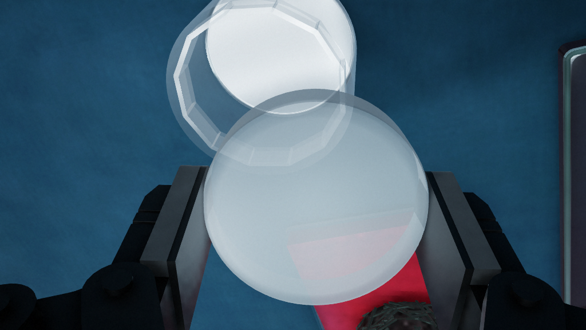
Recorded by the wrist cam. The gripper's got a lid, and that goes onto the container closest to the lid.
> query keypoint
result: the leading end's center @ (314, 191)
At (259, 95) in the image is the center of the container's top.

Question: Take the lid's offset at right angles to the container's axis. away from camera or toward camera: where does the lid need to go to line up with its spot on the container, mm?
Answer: toward camera, 14 mm
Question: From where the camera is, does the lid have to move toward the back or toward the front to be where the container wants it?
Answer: front
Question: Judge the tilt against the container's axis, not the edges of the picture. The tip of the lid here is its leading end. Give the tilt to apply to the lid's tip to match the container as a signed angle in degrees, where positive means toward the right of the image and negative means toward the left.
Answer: +3°
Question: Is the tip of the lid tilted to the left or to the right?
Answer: The tip is tilted to the left.
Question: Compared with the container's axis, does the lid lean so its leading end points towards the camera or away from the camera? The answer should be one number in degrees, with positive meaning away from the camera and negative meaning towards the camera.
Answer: 14
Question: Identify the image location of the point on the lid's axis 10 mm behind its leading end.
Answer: (315, 208)
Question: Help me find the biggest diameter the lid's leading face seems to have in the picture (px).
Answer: 208 px
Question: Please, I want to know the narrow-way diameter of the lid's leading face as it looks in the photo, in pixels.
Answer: 190 px
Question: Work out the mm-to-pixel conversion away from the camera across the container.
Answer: 3.3
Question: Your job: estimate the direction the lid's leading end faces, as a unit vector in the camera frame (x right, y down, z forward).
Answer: [0.02, -0.35, 0.93]
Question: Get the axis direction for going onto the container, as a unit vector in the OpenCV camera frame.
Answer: [0.13, -0.55, 0.83]
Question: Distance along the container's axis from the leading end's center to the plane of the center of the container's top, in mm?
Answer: 17 mm
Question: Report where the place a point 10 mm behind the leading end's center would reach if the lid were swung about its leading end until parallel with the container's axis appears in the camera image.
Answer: (310, 215)
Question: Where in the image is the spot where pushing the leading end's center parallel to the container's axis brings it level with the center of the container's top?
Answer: (319, 156)
